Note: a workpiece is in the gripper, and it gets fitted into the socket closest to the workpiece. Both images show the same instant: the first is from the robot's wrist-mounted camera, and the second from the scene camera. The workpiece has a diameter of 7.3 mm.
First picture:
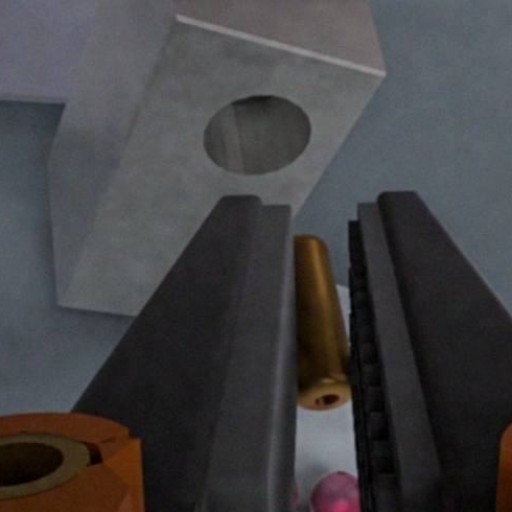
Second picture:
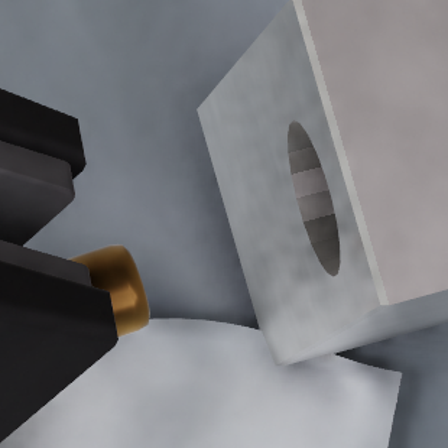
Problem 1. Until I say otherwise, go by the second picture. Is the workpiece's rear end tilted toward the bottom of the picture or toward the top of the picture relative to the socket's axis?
down

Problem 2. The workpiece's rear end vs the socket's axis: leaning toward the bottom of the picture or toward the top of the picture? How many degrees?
3° down

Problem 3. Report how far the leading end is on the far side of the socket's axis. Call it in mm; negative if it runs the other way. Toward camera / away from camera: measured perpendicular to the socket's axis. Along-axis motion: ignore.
0.4

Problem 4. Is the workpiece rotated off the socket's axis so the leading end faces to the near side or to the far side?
near side

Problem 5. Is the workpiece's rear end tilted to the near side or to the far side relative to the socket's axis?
far side
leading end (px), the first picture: (296, 249)
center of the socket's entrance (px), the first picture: (257, 137)
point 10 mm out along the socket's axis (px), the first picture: (269, 202)
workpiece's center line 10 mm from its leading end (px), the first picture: (312, 324)
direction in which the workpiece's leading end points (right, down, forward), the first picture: [-0.18, -0.93, 0.33]
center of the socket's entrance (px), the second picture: (313, 198)
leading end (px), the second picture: (138, 283)
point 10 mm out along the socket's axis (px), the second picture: (196, 229)
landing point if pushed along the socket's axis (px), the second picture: (321, 234)
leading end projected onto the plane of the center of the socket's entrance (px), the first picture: (277, 145)
